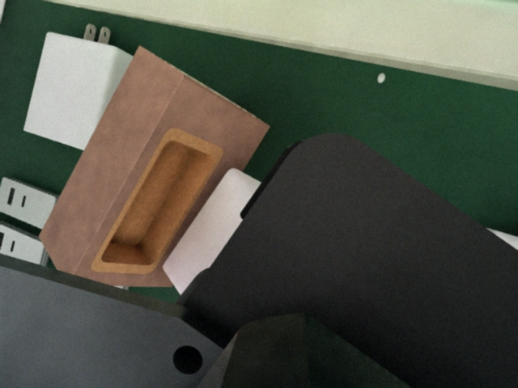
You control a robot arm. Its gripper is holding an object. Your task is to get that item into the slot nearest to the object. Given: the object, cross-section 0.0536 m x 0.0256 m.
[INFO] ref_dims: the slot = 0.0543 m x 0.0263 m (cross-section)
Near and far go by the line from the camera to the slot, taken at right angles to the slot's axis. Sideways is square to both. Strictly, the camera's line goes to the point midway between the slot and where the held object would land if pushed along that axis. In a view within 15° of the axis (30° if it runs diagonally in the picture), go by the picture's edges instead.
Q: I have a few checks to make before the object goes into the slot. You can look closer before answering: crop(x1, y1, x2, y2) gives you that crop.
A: crop(70, 40, 350, 320)
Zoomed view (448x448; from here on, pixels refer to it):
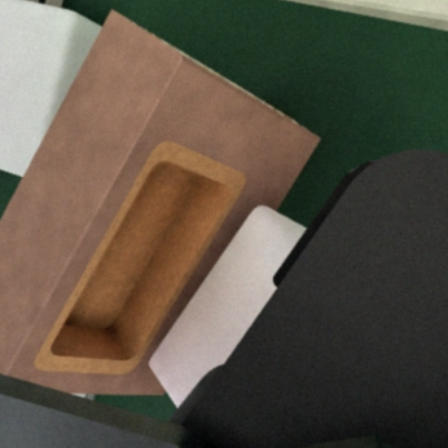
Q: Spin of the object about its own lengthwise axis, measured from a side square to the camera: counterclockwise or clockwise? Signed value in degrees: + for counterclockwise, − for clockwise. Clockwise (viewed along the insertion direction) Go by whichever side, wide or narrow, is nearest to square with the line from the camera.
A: 19.7
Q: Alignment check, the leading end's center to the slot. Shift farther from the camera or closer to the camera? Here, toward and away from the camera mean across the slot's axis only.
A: Closer
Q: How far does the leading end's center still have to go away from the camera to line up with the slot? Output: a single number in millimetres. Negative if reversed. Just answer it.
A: -26.2
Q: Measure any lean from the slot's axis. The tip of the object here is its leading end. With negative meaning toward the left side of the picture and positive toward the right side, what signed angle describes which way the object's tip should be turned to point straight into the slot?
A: -2.8°
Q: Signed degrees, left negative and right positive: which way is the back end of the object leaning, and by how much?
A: -2.8°
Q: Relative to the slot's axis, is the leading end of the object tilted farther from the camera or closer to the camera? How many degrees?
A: Farther, 4.6°
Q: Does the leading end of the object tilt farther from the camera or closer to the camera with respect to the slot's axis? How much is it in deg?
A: Farther, 4.6°
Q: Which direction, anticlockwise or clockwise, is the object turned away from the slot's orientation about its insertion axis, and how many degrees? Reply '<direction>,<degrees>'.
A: clockwise,3.7
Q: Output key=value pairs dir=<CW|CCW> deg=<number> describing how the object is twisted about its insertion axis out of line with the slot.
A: dir=CW deg=3.7
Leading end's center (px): [232, 297]
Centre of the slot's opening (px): [144, 269]
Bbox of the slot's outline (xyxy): [45, 157, 235, 361]
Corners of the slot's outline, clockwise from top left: [158, 157], [235, 189], [133, 361], [45, 355]
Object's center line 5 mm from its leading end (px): [241, 307]
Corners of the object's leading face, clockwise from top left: [257, 201], [315, 232], [211, 380], [143, 366]
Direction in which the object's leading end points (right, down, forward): [-0.57, -0.51, 0.65]
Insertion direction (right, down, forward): [-0.63, -0.51, 0.58]
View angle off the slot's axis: 45.9°
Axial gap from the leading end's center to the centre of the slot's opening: 5.2 mm
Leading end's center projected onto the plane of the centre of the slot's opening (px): [222, 286]
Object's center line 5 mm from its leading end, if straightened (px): [243, 307]
